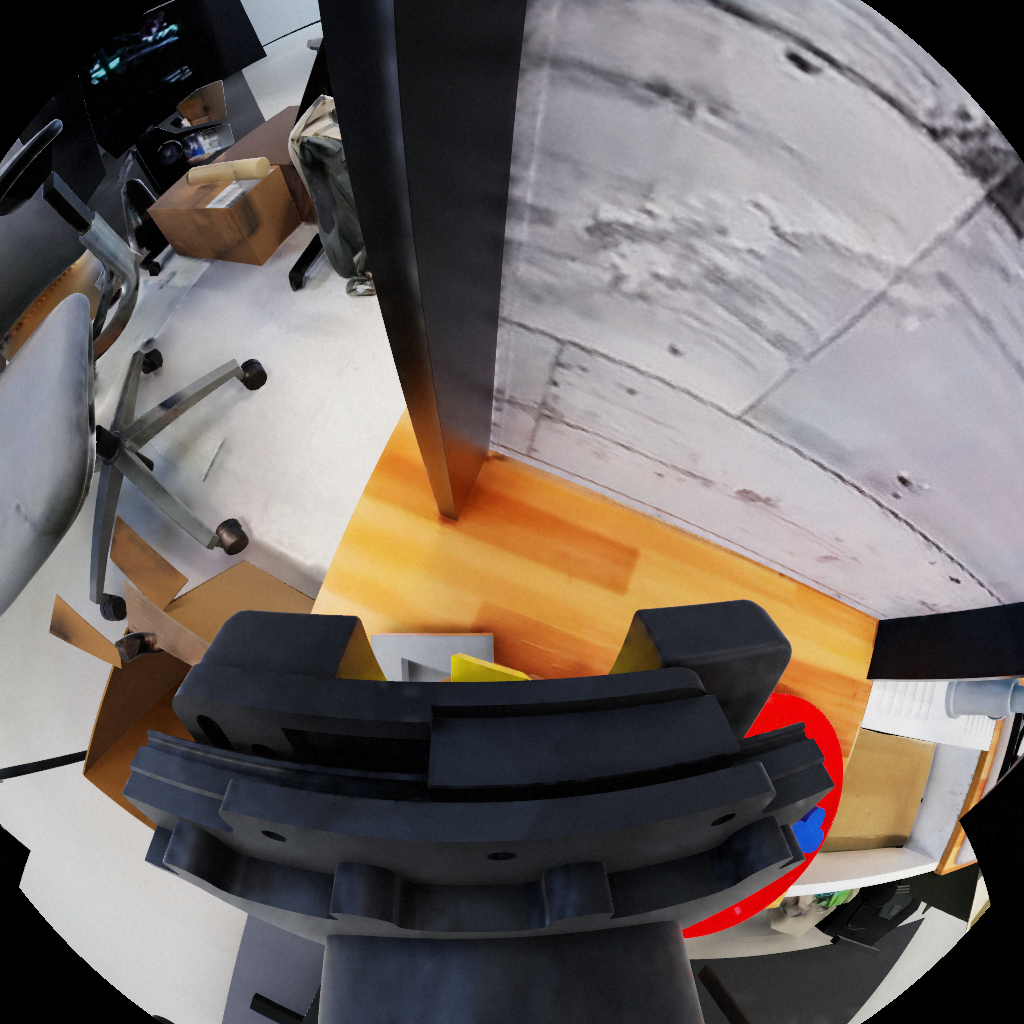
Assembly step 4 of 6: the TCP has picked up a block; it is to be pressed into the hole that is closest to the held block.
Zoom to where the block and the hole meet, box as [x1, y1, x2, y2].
[330, 550, 640, 860]
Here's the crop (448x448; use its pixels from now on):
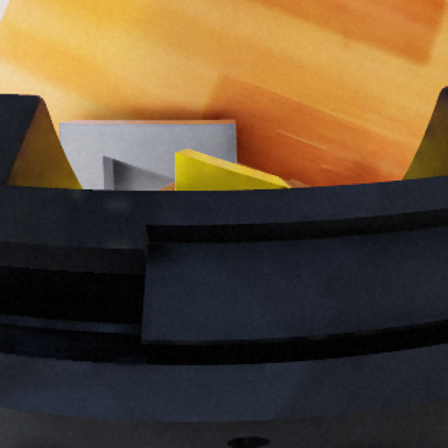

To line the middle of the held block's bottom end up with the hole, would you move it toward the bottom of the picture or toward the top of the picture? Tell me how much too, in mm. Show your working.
Leading end at (235, 228), hole at (150, 230)
Gap along the axis ≈ 28.6 mm
Pushed straight in, it lands at (233, 209)
Its miss has a component of 22.5 px toward the top of the picture
Scale that way ≈ 2.82 px/mm
Offset = 22.5 / 2.82 = 8.0 mm
Answer: 8.0 mm down

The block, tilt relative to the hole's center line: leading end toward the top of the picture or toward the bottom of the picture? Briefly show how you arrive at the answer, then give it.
Leading end at (235, 228)
10 mm back along its center line: (235, 233)
If it were straight, that would be at (236, 236)
The difference has a component of 2.7 px toward the top of the picture
At about 3.42 px/mm, that's 2.7 / 3.42 = 0.8 mm
Its back end leans asin(0.8 / 10) = 5° that way, so its leading end points toward the bottom of the picture
Answer: Down
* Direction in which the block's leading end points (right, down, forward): [-0.05, 0.30, 0.95]
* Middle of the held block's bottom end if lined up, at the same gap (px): (139, 251)
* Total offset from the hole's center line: 29.2 mm
